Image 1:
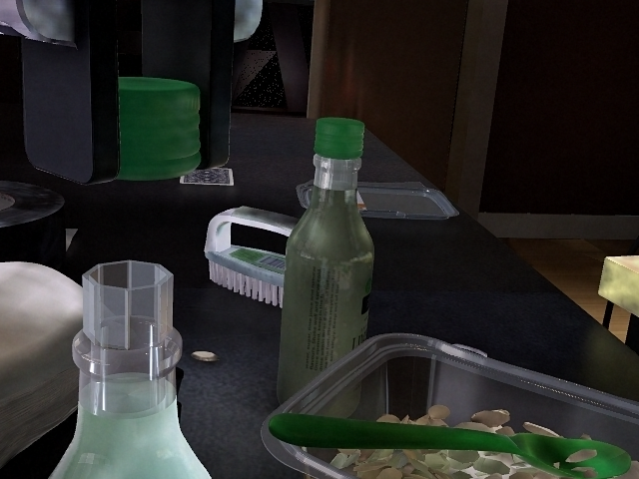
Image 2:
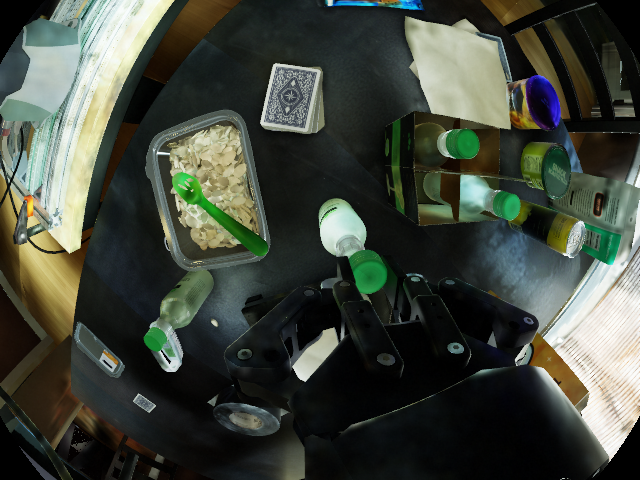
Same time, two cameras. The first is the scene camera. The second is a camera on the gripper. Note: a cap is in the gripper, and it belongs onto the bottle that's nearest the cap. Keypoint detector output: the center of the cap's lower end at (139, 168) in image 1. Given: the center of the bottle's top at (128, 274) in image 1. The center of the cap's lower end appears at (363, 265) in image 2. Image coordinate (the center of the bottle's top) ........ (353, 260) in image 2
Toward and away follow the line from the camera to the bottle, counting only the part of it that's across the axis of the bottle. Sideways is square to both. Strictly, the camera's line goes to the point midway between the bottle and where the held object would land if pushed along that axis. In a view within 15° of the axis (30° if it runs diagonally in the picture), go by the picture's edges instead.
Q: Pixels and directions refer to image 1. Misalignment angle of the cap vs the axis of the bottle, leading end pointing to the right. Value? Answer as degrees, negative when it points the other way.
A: 1
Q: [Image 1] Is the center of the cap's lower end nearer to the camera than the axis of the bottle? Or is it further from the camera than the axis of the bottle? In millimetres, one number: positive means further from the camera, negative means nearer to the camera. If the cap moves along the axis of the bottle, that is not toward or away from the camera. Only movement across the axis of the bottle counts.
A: -7
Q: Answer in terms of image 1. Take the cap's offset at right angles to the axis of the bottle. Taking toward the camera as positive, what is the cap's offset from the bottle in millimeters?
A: 7 mm
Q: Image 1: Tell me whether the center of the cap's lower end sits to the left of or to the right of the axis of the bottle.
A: right
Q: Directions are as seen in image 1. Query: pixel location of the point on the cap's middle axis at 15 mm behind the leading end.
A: (139, 97)
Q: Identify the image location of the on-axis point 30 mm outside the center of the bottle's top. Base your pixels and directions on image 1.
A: (128, 146)
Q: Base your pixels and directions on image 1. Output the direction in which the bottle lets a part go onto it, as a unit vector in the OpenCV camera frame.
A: [-0.07, 0.95, 0.30]
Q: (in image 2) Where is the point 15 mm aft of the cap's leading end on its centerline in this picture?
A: (368, 275)
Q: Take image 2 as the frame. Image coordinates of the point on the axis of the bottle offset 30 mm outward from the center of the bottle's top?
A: (360, 277)
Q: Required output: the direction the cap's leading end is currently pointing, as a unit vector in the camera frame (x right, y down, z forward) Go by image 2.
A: [-0.04, -0.33, 0.94]
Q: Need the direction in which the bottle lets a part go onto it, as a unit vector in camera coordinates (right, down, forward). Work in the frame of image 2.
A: [-0.03, -0.32, 0.95]
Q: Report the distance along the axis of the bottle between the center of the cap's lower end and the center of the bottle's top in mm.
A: 27 mm
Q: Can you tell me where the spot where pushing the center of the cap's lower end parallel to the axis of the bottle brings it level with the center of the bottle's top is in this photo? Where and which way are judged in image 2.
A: (357, 251)
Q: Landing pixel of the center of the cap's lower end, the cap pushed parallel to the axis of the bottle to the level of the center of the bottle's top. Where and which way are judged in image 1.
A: (139, 286)
